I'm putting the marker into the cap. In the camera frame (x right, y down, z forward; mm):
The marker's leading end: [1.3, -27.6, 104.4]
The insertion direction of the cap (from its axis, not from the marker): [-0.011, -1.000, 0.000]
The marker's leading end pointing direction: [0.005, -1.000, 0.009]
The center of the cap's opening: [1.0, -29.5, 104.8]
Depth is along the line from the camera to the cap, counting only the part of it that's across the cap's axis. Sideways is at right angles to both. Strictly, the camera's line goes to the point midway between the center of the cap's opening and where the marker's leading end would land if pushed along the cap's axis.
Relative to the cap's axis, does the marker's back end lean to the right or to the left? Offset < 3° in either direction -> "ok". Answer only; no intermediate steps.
ok

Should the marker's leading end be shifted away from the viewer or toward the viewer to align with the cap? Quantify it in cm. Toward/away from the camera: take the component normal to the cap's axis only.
0.0 cm

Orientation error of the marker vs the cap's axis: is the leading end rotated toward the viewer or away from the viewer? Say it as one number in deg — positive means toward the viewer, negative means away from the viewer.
-1

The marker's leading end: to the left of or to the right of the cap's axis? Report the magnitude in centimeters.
0.0 cm
